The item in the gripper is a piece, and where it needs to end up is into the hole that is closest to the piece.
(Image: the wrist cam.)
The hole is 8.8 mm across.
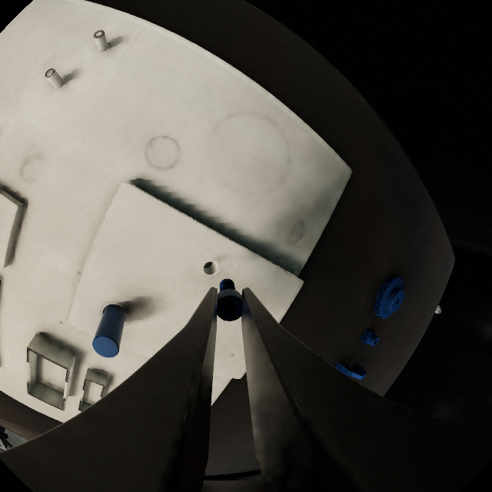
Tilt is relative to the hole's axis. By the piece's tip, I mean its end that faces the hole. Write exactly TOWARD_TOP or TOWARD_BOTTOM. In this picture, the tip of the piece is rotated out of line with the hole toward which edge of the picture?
TOWARD_BOTTOM
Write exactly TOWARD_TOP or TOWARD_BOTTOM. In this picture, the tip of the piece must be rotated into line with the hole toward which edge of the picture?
TOWARD_TOP
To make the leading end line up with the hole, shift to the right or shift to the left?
Left
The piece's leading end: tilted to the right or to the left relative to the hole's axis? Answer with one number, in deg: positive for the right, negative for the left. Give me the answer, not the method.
13.3
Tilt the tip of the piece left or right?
Left
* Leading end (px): (226, 285)
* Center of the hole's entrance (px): (210, 268)
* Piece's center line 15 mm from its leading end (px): (228, 296)
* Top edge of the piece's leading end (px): (226, 278)
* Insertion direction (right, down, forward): [-0.35, -0.22, 0.91]
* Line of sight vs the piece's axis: 21.3°
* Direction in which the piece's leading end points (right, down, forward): [-0.13, -0.19, 0.97]
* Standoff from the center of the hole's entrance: 30.1 mm
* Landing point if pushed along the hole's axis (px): (214, 267)
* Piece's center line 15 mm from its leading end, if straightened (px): (235, 297)
